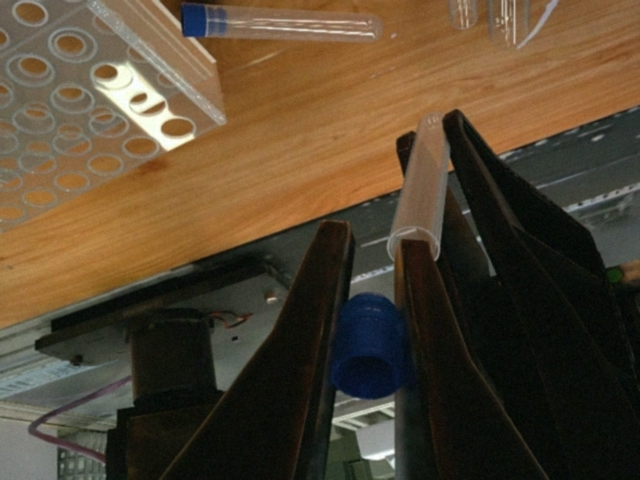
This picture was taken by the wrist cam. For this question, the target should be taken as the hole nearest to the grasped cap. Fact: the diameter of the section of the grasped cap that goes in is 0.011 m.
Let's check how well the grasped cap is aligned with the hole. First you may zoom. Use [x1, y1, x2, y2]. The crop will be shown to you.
[210, 80, 520, 390]
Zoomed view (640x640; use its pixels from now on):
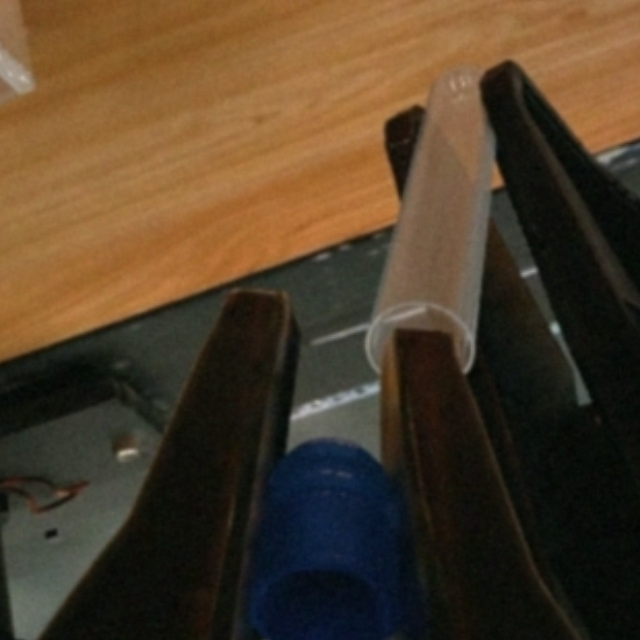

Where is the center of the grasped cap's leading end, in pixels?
x=330, y=472

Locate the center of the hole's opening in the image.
x=419, y=348

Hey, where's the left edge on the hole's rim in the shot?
x=369, y=337

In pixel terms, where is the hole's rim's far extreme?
x=409, y=388

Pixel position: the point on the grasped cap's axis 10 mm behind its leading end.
x=326, y=553

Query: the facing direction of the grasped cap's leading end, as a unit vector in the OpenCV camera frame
[0.10, -0.62, 0.78]

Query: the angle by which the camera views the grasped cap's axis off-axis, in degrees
45

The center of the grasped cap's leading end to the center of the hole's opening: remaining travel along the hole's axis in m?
0.026 m

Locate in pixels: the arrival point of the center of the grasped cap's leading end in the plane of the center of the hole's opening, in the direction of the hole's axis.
x=367, y=326

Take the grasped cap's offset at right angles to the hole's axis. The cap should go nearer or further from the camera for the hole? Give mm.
Further, 1 mm.

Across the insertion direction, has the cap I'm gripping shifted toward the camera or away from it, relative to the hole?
It has shifted toward the camera.

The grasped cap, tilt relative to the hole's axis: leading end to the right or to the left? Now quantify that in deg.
8 degrees left

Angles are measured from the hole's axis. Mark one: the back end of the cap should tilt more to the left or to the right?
left

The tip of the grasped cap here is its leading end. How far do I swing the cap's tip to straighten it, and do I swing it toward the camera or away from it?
4°, away from the camera

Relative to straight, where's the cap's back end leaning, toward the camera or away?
It's leaning away from the camera.

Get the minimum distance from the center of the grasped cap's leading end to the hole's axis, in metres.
0.006
